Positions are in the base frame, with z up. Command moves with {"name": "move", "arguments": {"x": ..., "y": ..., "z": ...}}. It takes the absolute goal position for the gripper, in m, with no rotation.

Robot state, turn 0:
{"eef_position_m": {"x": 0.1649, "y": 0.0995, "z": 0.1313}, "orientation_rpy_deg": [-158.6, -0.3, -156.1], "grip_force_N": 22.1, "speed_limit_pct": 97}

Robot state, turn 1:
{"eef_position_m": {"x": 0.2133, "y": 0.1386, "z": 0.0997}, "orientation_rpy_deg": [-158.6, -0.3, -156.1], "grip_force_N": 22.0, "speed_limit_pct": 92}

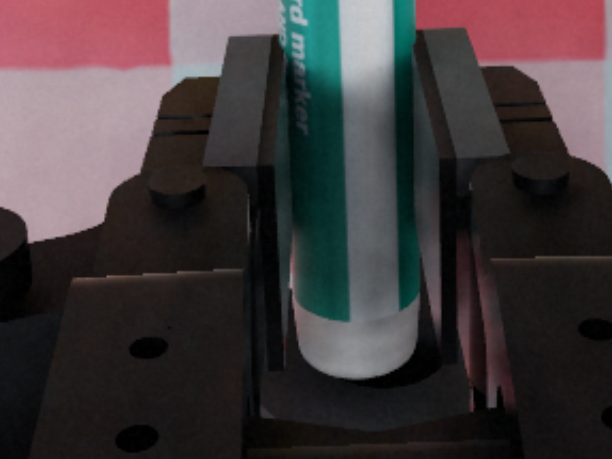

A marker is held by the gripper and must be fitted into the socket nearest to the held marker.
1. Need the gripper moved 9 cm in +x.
{"name": "move", "arguments": {"x": 0.3033, "y": 0.1386, "z": 0.0997}}
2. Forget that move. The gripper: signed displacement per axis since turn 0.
{"x": 0.0484, "y": 0.0391, "z": -0.0316}
